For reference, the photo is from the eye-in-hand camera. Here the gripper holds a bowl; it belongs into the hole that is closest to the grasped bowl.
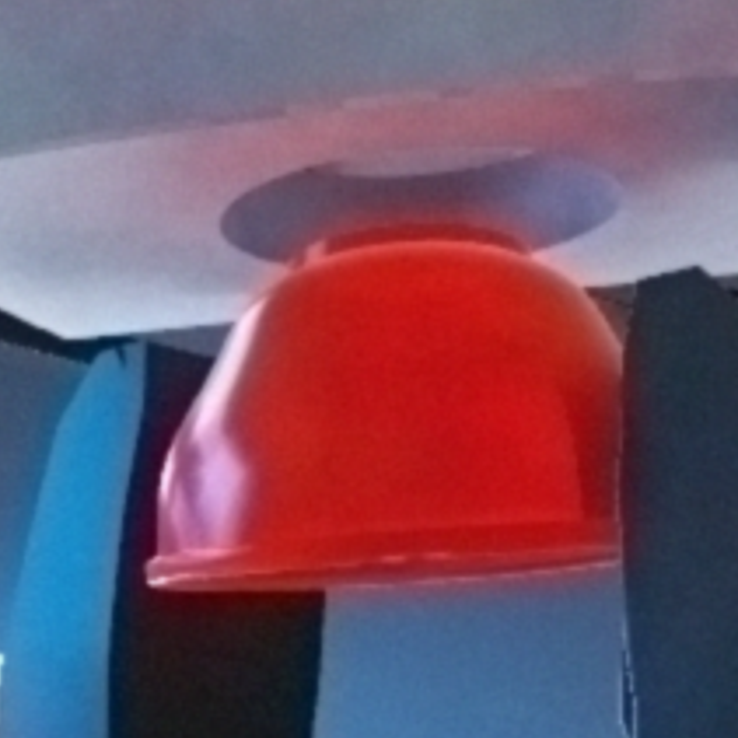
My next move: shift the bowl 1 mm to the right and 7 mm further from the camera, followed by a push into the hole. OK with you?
No. Tilt the bowl's tail end 4° further from the camera, pivoting on its leading end. Then make that move, and slide it straight in.
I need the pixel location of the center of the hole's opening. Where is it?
(422, 219)
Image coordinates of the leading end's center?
(409, 267)
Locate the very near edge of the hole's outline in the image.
(418, 148)
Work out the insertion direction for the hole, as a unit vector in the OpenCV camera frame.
[-0.09, -0.98, 0.17]
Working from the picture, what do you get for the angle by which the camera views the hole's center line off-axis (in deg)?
73°
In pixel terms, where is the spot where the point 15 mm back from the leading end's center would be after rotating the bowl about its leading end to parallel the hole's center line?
(423, 435)
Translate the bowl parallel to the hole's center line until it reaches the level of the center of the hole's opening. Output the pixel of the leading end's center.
(404, 198)
